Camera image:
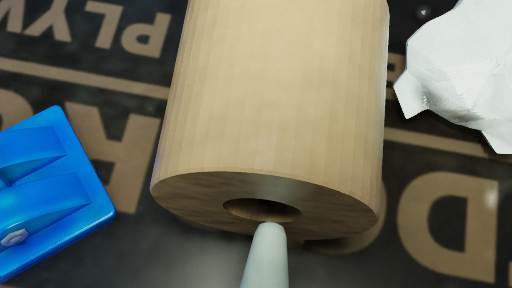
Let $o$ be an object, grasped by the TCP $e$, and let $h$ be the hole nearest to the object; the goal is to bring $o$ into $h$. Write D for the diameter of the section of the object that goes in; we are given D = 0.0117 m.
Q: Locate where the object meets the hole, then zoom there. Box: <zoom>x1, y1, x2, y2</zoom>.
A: <zoom>170, 118, 340, 288</zoom>
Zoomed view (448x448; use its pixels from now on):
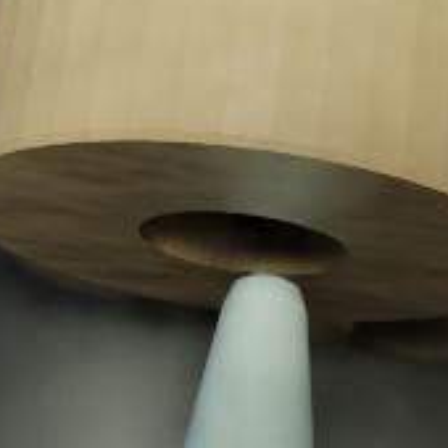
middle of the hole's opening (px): (244, 244)
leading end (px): (268, 277)
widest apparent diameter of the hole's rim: 213 px
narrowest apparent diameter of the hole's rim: 58 px
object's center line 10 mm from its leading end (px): (254, 405)
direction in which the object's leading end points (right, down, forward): [0.12, -0.92, 0.38]

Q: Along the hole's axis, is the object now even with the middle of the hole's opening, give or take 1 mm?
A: yes
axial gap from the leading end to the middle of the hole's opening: 0 mm
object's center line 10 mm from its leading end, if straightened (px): (252, 405)
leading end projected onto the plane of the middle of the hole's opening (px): (268, 274)

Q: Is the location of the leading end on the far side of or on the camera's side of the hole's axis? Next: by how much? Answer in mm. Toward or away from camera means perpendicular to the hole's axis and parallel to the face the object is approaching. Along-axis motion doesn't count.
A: 8 mm to the far side

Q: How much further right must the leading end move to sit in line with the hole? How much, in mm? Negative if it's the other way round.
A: -2
